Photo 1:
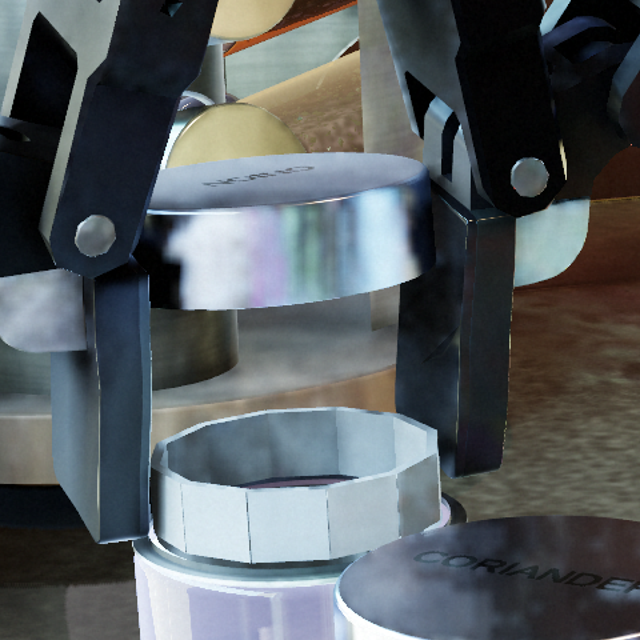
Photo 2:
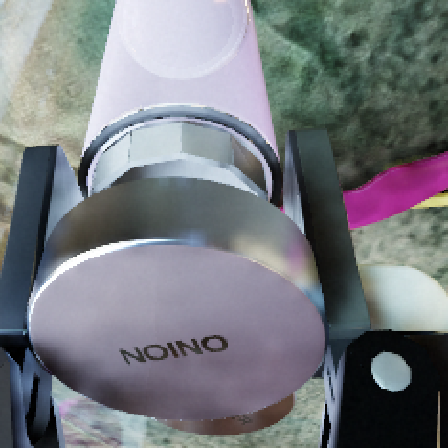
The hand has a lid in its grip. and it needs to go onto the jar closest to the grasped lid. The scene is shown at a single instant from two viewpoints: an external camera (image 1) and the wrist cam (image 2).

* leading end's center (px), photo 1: (269, 274)
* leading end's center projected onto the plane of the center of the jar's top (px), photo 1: (279, 428)
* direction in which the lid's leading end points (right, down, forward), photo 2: [0.08, -0.64, 0.77]
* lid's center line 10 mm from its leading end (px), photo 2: (174, 332)
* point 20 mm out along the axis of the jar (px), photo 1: (285, 295)
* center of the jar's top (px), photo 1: (295, 447)
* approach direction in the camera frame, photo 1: [0.05, 0.97, 0.26]
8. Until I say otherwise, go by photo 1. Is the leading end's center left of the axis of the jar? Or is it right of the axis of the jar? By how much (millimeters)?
1.9 mm left
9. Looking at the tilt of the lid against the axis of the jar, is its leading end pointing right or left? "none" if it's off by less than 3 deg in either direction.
none
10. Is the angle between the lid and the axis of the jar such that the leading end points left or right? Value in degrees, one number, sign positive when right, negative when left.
1
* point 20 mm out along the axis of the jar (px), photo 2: (176, 310)
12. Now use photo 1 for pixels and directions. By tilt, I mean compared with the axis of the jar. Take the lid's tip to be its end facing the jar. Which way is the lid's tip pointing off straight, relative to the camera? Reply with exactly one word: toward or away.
toward
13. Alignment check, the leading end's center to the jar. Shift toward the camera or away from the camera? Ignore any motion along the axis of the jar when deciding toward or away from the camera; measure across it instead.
toward
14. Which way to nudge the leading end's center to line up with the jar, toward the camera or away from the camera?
toward
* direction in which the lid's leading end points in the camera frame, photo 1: [0.07, 0.97, 0.21]
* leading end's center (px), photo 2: (176, 280)
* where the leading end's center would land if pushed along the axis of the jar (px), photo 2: (178, 191)
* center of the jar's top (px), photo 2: (178, 225)
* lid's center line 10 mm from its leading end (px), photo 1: (262, 198)
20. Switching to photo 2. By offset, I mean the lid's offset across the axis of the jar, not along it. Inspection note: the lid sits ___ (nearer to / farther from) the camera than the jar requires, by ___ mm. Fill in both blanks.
Nearer to, 9.4 mm
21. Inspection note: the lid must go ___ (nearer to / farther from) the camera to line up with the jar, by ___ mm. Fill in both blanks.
Farther from, 9.4 mm
